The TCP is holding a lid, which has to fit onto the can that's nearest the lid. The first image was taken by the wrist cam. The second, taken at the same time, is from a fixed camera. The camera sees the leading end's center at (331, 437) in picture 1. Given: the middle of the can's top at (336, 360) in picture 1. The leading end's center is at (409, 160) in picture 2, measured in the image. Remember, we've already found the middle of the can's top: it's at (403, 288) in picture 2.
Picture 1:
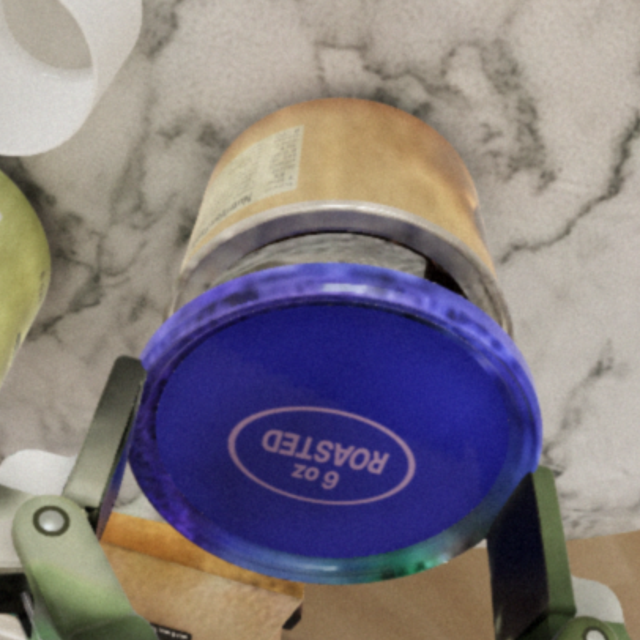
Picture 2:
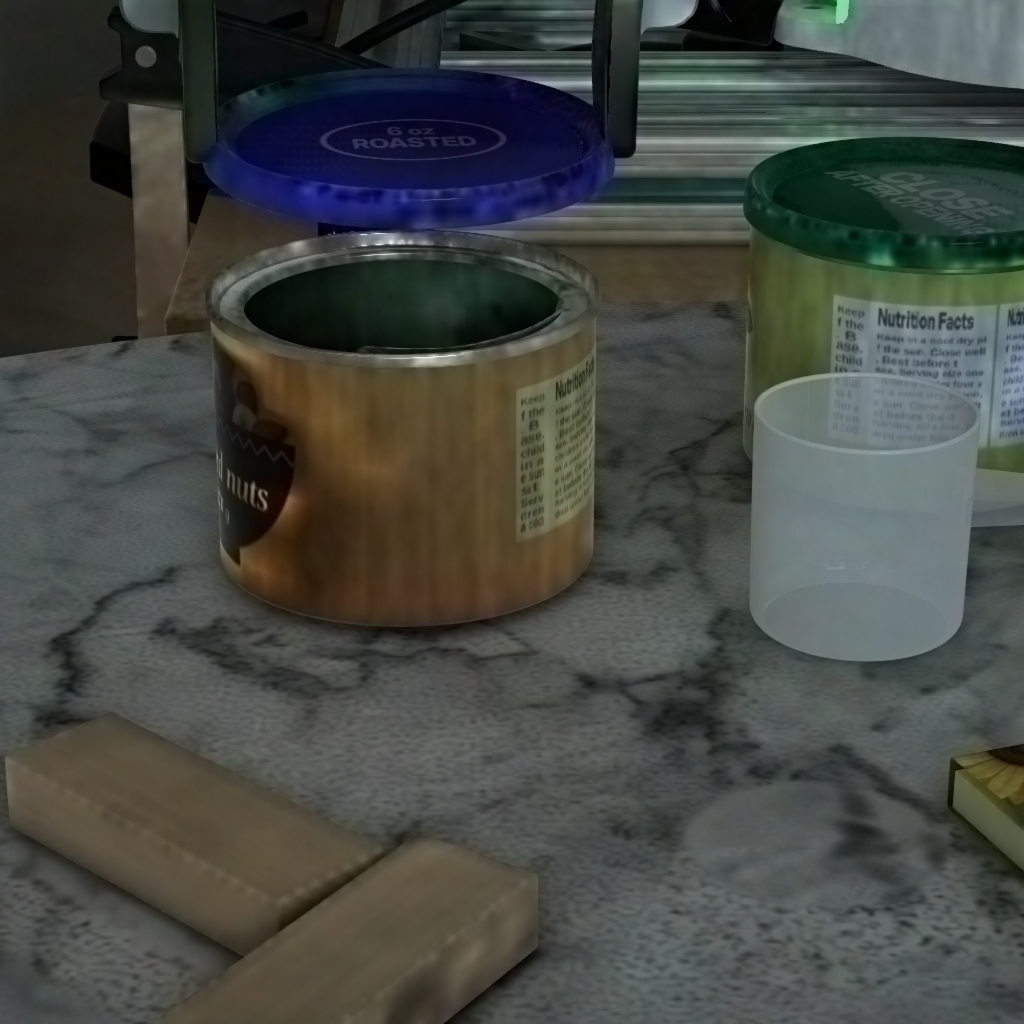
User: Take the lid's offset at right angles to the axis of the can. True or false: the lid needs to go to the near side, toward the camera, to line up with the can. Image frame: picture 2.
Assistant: False

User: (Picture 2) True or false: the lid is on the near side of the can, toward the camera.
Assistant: True

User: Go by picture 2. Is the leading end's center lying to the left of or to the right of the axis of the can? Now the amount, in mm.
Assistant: 1.7 mm right

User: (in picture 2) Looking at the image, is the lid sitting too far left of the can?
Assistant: No

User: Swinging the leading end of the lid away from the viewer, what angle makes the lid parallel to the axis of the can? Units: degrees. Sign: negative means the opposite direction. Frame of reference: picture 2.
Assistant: -2

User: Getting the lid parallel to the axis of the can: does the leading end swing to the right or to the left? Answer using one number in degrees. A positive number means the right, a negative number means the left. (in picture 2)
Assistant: 1
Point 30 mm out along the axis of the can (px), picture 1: (332, 453)
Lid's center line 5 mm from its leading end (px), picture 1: (330, 454)
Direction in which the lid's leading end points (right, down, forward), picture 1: [0.10, -0.51, 0.85]
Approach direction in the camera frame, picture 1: [0.09, -0.55, 0.83]
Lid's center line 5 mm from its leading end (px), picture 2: (409, 137)
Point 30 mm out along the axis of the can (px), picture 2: (401, 153)
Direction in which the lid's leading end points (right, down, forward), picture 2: [-0.02, 0.90, 0.43]
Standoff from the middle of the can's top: 29.6 mm
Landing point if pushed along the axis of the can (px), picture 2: (411, 293)
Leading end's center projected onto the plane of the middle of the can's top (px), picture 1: (335, 346)

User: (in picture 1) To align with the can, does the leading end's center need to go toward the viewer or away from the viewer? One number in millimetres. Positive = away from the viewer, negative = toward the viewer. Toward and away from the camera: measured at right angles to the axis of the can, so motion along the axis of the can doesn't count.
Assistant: 4.3

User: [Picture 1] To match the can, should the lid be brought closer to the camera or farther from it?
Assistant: Farther
